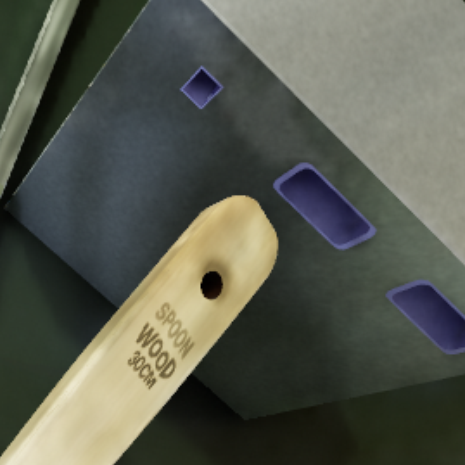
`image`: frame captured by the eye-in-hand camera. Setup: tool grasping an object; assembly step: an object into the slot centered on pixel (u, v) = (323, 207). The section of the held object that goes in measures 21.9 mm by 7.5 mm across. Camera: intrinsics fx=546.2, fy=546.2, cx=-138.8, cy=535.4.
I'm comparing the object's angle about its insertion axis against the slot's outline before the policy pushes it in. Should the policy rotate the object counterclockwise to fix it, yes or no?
Yes.
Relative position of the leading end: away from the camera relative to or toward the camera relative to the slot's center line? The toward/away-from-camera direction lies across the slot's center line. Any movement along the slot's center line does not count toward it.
Toward
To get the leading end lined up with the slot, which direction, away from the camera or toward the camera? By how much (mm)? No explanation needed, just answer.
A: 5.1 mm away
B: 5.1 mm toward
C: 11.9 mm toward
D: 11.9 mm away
D
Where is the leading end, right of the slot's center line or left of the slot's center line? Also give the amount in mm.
Left, 11.3 mm
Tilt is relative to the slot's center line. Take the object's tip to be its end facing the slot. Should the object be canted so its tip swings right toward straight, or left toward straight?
Left
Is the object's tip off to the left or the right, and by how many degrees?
The right, 3.4°
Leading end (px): (254, 219)
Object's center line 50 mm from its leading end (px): (121, 382)
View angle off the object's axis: 46.1°
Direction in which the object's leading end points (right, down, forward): [0.64, -0.77, 0.04]
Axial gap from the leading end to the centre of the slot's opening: 21.3 mm
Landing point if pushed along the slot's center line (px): (305, 149)
